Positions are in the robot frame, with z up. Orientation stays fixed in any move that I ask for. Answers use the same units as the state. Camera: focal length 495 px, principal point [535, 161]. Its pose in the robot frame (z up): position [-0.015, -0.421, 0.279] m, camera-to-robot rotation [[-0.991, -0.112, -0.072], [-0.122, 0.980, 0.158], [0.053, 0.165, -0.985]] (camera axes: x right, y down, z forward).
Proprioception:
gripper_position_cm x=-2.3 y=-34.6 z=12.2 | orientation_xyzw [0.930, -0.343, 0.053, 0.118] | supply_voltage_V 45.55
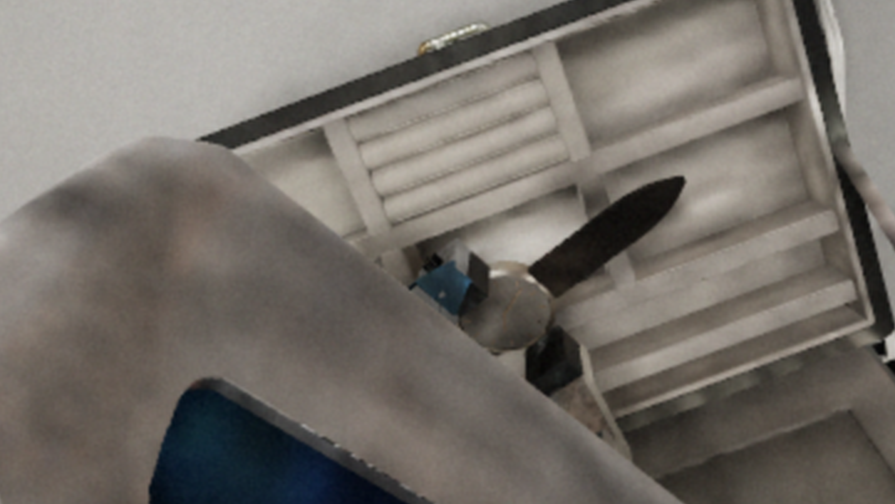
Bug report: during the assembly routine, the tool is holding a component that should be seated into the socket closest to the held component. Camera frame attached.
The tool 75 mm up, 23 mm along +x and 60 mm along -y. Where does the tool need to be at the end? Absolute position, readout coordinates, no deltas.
x=0.0 y=-40.6 z=19.7
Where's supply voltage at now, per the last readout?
45.55 V
